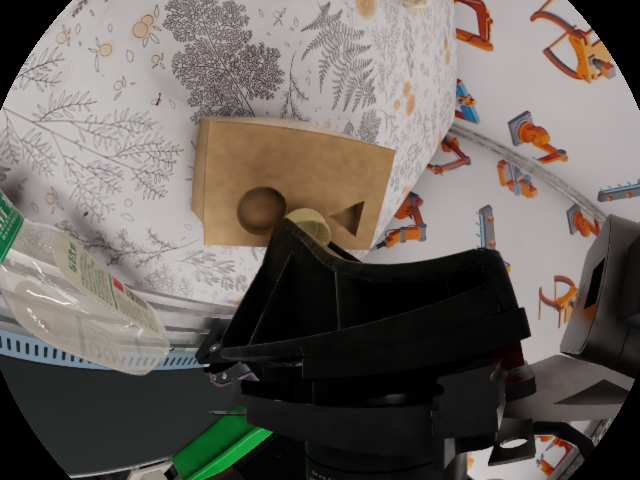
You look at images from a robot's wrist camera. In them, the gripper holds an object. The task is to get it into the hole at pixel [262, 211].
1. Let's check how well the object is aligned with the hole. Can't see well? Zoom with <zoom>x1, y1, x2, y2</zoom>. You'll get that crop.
<zoom>180, 120, 380, 320</zoom>
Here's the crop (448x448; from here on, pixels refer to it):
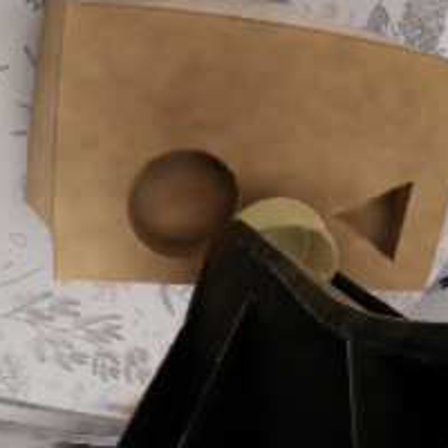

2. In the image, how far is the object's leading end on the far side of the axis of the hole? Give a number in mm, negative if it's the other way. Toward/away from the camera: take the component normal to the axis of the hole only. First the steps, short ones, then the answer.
Leading end at [271, 241], hole at [184, 205]
Gap along the axis ≈ 4.9 mm
Pushed straight in, it lands at [267, 234]
Its miss has a component of 55.4 px away from the camera
Scale that way ≈ 3.29 px/mm
Offset = 55.4 / 3.29 = 16.8 mm
=> 16.8

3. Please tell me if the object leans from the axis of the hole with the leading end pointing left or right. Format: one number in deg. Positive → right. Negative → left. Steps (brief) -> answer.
Leading end at [271, 241]
10 mm back along its center line: [281, 262]
If it were straight, that would be at [279, 256]
The difference has a component of 0.1 px right
At about 3.76 px/mm, that's 0.1 / 3.76 = 0.0 mm
Its tail end leans asin(0.0 / 10) = 0° that way
=> 0

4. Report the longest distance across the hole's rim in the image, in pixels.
115

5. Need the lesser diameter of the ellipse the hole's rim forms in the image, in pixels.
109

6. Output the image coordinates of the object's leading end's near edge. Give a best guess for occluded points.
[258, 199]

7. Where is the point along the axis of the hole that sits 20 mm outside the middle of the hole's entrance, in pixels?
[188, 233]

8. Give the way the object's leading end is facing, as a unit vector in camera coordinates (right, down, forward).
[-0.32, -0.60, 0.73]

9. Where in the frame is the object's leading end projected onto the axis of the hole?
[185, 212]
